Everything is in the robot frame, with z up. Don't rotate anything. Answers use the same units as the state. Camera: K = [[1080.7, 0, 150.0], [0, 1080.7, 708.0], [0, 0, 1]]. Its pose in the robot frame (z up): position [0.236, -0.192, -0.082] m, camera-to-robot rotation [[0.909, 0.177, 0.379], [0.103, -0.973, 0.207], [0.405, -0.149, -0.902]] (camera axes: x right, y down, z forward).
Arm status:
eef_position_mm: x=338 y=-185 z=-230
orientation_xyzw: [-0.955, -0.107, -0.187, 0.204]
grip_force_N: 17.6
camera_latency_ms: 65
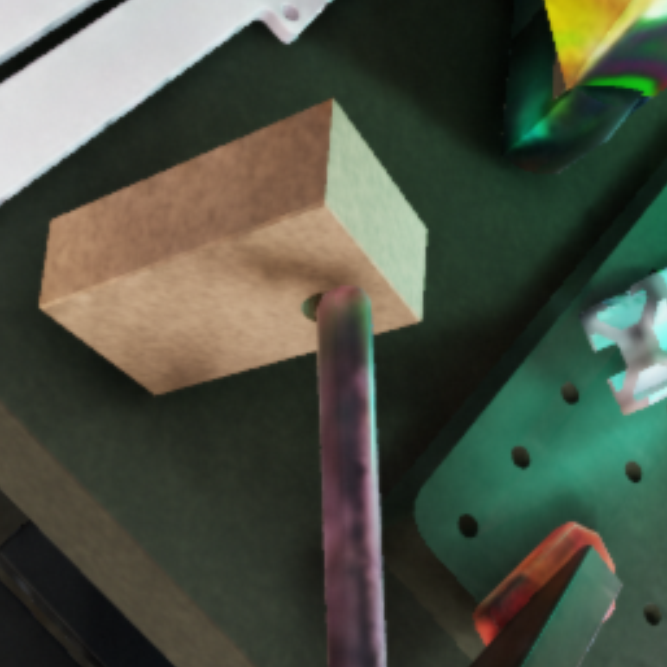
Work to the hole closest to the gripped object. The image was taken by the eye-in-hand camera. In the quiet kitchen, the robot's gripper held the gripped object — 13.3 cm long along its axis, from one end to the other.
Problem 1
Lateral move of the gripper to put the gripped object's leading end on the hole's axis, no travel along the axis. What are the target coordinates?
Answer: x=341 y=-185 z=-239
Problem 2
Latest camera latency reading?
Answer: 65 ms
